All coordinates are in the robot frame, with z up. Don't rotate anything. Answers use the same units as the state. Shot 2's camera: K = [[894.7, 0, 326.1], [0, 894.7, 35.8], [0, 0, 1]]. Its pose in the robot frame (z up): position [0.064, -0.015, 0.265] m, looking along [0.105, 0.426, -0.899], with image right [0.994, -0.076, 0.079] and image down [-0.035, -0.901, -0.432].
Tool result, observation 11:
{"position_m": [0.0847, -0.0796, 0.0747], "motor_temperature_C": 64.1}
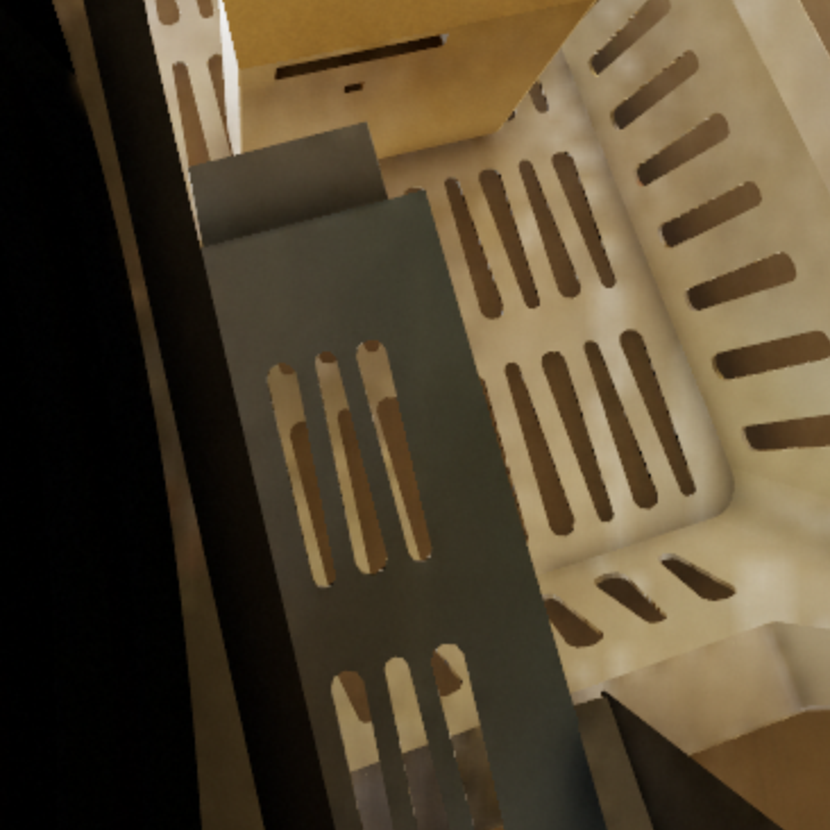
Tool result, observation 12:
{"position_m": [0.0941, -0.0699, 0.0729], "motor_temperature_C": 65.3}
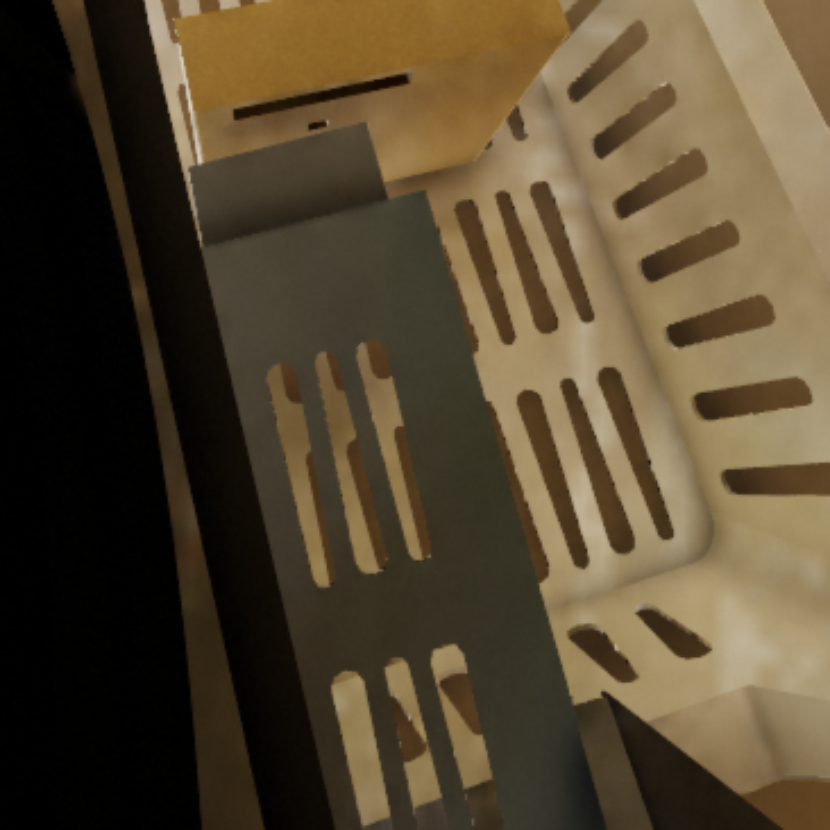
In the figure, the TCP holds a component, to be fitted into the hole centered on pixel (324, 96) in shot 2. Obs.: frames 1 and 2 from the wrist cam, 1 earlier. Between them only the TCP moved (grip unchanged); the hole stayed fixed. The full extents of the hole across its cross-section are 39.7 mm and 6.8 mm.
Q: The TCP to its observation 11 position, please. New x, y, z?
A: [0.0847, -0.0796, 0.0747]

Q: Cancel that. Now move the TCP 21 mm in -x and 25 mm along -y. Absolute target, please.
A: [0.0731, -0.0949, 0.0729]
